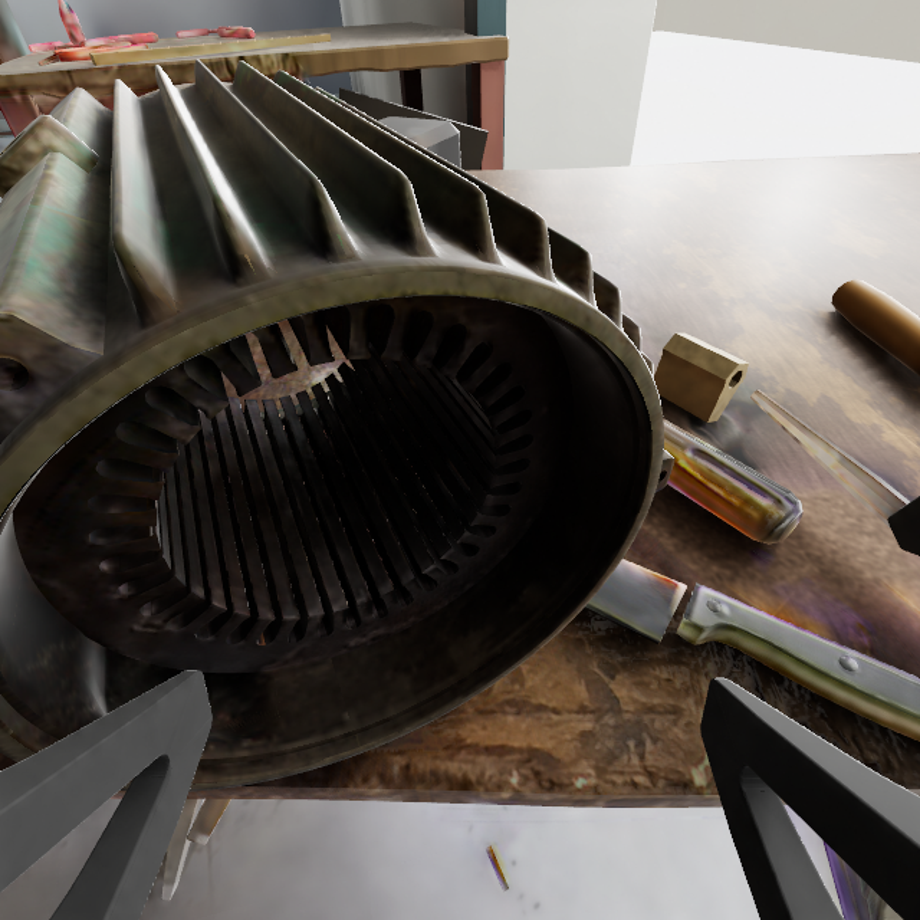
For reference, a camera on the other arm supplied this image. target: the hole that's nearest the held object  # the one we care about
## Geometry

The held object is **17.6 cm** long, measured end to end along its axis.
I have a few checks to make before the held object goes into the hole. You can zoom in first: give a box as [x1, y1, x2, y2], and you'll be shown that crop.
[690, 320, 840, 470]
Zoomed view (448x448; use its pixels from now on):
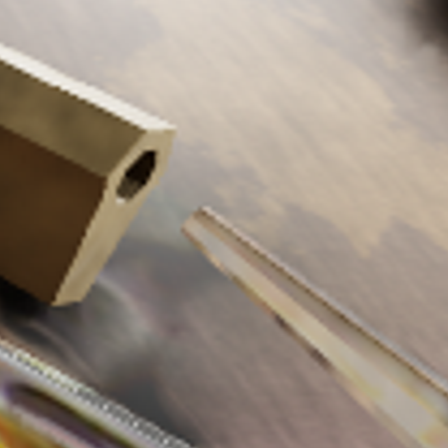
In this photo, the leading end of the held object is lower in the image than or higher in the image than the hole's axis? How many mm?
Lower, 2.2 mm
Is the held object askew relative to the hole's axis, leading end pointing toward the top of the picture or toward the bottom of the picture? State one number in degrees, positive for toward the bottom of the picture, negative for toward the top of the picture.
-11
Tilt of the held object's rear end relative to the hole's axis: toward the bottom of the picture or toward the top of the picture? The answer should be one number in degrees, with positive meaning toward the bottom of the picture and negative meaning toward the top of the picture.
+11
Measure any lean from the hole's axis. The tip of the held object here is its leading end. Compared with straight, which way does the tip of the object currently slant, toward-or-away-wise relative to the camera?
Away from the camera
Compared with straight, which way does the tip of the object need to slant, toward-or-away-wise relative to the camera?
Toward the camera
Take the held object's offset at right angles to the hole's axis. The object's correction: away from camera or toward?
Away from the camera.
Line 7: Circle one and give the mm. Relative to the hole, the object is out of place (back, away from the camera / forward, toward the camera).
Forward, toward the camera, 9.1 mm
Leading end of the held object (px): (195, 220)
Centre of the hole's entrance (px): (136, 176)
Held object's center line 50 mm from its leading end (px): (421, 409)
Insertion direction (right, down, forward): [-0.56, -0.54, 0.63]
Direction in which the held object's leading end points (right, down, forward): [-0.36, -0.68, 0.64]
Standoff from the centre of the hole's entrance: 16.9 mm
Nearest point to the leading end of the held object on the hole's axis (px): (219, 218)
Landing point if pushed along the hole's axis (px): (112, 178)
